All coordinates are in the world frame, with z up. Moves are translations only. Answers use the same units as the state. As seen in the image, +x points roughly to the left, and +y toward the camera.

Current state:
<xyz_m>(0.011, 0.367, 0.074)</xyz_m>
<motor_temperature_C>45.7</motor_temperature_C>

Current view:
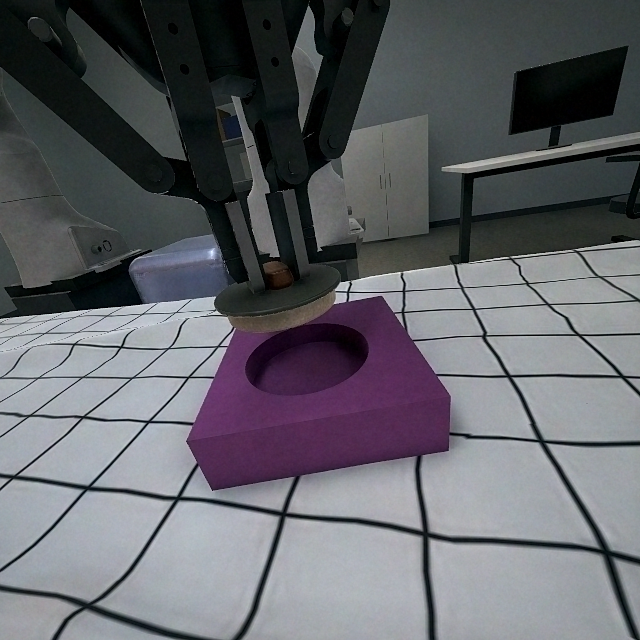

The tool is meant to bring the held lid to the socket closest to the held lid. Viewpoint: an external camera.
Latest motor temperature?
45.7 C
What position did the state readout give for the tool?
(0.011, 0.367, 0.074)
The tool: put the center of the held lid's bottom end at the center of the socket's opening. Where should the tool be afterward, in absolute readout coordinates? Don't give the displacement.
(0.005, 0.377, 0.052)
